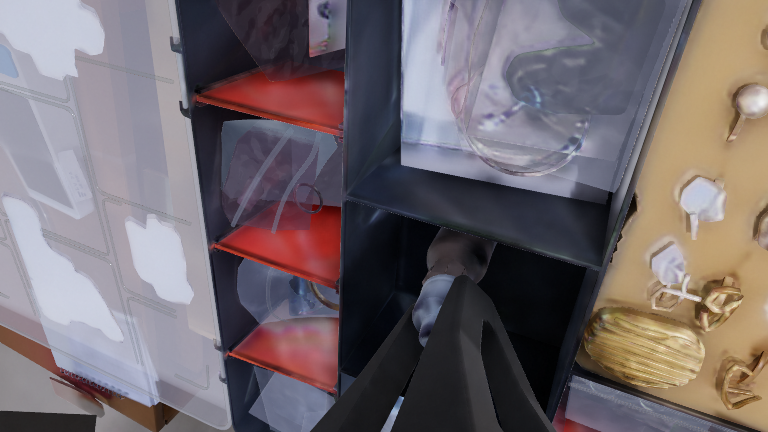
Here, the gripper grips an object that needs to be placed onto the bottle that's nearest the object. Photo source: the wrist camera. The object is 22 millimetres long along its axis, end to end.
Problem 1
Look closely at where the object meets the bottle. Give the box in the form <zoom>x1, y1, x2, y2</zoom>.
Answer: <zoom>410, 250, 510, 350</zoom>
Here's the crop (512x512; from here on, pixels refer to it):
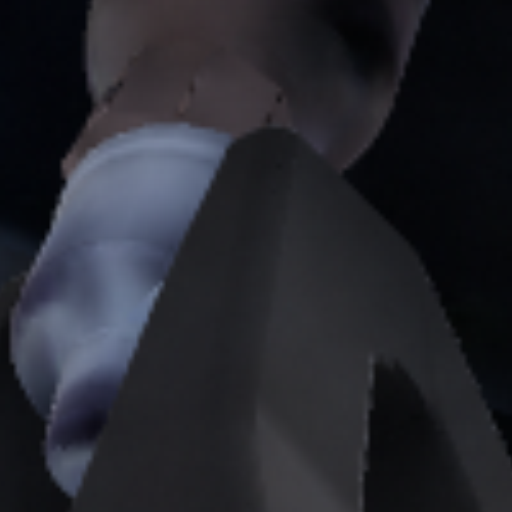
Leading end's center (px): [199, 244]
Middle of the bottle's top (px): [159, 198]
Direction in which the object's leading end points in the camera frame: [0.35, -0.41, 0.84]
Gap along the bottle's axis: 0.42 cm
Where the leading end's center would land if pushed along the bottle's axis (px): [220, 203]
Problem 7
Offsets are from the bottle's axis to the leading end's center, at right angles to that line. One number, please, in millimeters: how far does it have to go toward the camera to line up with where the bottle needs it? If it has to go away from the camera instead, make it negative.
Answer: -2.0 mm
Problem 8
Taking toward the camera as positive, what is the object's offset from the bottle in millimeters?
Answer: 2.0 mm
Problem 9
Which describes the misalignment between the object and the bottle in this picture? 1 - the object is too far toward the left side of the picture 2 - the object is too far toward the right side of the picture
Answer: 2
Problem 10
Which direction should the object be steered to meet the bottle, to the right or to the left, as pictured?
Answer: It should be steered to the left.
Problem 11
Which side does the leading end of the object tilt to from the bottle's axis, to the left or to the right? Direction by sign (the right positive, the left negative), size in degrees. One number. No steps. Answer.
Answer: -2
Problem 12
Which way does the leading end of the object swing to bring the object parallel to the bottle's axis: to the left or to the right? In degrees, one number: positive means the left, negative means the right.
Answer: -2
